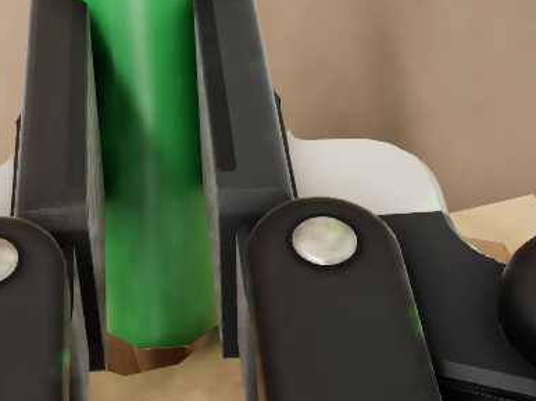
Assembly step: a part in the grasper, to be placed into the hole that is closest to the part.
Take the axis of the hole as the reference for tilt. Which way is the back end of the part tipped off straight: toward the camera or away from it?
The back end is tipped toward the camera.

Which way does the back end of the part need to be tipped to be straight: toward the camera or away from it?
The back end needs to be tipped away from the camera.

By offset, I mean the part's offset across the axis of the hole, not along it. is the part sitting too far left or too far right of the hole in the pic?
too far right

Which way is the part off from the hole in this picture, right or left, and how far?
Right, 2 mm

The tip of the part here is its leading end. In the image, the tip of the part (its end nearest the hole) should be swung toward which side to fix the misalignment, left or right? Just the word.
right

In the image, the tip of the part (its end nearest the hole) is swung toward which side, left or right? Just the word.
left

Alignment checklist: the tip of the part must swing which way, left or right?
right
